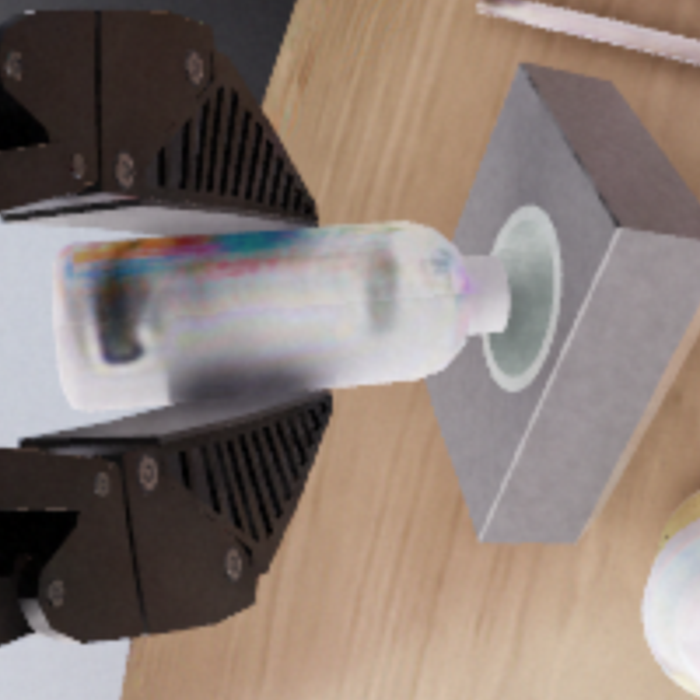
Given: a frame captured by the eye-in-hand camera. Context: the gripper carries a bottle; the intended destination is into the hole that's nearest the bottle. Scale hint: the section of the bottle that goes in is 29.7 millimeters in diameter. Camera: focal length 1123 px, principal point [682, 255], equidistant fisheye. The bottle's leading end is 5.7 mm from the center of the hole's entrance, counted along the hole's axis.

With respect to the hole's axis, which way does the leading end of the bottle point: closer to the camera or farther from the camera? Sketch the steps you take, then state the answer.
If it were straight, the bottle would be seen about 67° from end-on
It's seen about 72° from end-on
Its back end leans 72 - 67 = 5° farther from the camera, so its leading end points closer to the camera
=> closer

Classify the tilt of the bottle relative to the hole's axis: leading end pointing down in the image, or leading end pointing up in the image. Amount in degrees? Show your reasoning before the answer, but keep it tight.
Leading end at [496, 293]
50 mm back along its center line: [249, 313]
If it were straight, that would be at [253, 263]
The difference has a component of 51.2 px down in the image
At about 5.37 px/mm, that's 51.2 / 5.37 = 9.5 mm
Its back end leans asin(9.5 / 50) = 11° that way, so its leading end points up in the image
=> 11 deg up
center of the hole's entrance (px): [518, 298]
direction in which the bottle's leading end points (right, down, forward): [0.88, -0.07, 0.47]
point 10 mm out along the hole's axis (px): [473, 292]
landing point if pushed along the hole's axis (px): [522, 296]
